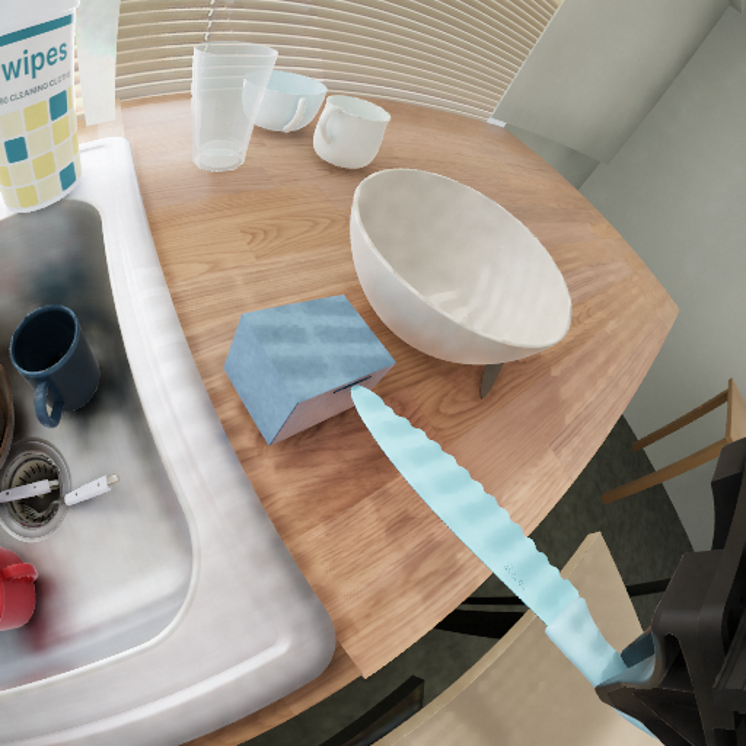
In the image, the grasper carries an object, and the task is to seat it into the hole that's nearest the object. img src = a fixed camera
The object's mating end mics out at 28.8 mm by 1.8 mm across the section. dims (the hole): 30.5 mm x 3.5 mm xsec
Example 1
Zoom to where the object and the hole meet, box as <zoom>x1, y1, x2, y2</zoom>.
<zoom>290, 330, 490, 530</zoom>
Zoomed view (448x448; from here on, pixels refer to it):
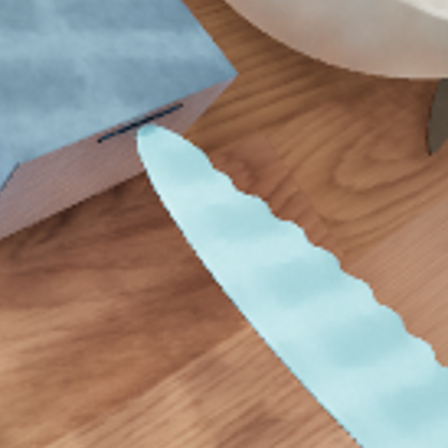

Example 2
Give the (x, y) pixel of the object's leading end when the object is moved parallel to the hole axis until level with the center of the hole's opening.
[142, 122]

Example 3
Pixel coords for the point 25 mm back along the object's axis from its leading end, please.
[208, 198]

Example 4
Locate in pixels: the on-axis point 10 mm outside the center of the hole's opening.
[166, 154]

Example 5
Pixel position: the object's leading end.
[145, 126]

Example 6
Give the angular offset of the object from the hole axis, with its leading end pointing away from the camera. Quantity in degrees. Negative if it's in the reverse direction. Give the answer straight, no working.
14

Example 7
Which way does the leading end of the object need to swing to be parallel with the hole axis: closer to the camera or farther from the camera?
closer

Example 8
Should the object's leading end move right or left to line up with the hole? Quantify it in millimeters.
0 mm

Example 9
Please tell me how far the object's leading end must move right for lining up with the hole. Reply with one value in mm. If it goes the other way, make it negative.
0

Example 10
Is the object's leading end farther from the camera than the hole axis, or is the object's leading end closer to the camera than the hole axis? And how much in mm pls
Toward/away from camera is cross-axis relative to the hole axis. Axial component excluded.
Hard to tell from this view: probably between 5 mm closer and 9 mm farther. I'd look again from closer, or from another side.

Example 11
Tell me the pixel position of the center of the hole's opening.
[142, 121]

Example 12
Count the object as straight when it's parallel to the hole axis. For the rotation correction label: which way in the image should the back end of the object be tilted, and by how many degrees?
Left, 4°

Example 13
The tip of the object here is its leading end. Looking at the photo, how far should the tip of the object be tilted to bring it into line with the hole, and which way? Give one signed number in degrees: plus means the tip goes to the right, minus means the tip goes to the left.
4°
